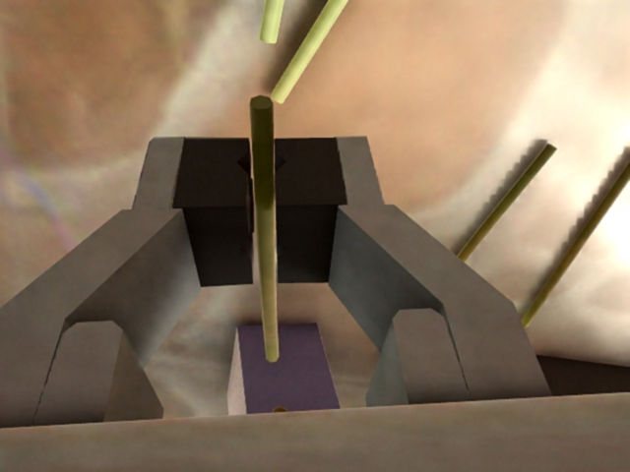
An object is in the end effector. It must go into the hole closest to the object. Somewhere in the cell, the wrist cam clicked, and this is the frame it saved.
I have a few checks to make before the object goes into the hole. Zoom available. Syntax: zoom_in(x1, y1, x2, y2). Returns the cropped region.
zoom_in(140, 282, 330, 472)
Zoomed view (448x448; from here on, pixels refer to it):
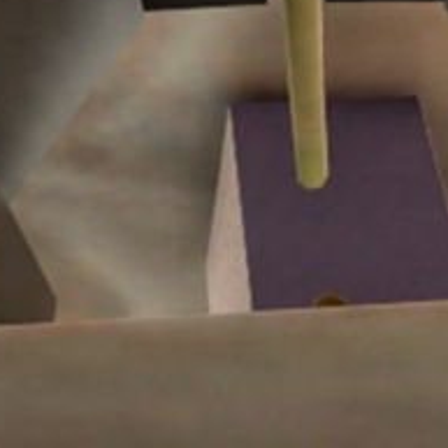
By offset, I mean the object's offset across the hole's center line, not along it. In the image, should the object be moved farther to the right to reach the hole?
Yes
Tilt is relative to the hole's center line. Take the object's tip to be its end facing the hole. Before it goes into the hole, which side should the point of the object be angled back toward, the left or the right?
It should be angled back toward the left.
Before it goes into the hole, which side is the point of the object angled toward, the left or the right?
It's angled toward the right.
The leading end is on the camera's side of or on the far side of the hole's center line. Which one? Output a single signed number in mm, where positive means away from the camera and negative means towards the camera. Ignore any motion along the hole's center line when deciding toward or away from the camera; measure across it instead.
-2
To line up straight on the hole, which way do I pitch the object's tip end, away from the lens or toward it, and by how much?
Toward the lens, 13.8°
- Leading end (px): (312, 175)
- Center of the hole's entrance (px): (331, 310)
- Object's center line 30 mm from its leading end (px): (307, 53)
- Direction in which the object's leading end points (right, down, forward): [-0.05, 0.62, 0.78]
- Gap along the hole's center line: 33 mm
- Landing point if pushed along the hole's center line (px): (281, 312)
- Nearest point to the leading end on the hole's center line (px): (370, 174)
